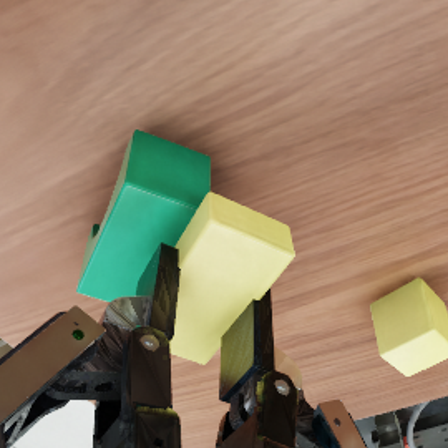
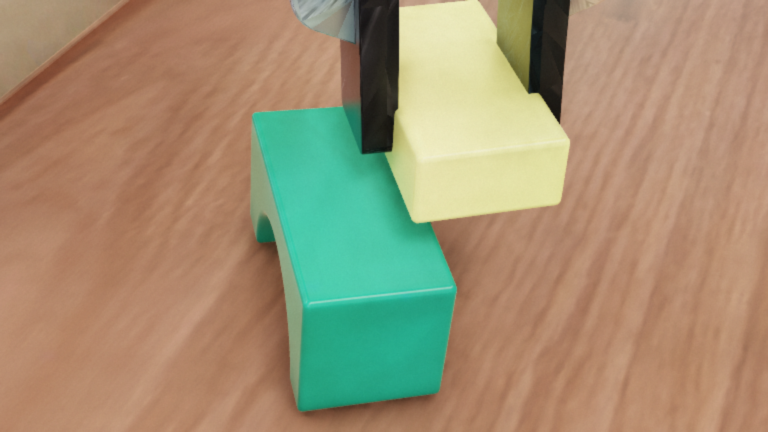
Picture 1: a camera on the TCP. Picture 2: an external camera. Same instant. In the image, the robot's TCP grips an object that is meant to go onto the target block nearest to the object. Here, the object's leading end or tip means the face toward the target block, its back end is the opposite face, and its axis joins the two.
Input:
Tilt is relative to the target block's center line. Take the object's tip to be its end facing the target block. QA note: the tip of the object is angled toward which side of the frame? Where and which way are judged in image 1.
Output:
Right
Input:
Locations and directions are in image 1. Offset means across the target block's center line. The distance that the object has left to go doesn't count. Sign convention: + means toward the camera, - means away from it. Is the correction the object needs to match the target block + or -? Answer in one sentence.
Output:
The correction is -.
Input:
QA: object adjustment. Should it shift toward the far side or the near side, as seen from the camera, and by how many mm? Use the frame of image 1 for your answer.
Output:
Far side, 1.5 mm
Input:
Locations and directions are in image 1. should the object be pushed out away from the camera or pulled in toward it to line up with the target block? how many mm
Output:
pushed out away from the camera, 1.5 mm
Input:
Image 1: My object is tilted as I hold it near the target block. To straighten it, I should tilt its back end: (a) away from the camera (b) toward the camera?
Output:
a
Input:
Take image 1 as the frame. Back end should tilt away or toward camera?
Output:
away
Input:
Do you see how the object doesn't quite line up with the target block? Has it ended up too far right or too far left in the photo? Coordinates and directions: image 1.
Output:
It's ended up too far right.
